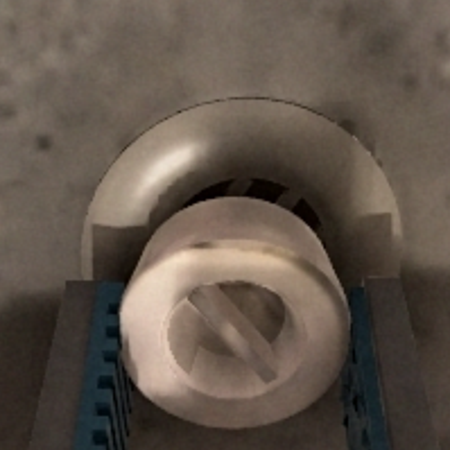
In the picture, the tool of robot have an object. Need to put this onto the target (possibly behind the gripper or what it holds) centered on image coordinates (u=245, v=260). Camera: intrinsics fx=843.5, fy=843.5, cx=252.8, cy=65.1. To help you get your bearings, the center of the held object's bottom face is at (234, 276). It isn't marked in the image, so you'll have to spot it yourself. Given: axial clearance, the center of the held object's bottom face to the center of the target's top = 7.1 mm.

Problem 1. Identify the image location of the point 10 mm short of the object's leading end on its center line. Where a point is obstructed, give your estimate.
(234, 314)
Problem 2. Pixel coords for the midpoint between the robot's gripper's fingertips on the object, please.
(233, 327)
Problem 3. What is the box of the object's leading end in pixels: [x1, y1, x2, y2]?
[139, 193, 329, 353]
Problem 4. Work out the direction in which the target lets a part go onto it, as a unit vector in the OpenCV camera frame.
[-0.09, -0.20, 0.97]
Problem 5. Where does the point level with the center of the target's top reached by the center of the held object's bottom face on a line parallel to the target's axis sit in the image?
(231, 258)
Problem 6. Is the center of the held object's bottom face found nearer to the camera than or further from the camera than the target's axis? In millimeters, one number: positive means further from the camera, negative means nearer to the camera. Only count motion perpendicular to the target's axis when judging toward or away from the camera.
-0.8
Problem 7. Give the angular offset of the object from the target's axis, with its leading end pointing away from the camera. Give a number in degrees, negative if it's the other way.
-9
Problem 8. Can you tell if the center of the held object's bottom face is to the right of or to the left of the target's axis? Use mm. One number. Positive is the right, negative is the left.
-2.4
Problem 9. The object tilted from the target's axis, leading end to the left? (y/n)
no
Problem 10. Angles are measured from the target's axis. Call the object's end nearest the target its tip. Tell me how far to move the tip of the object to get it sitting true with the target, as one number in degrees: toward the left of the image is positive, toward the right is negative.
6°
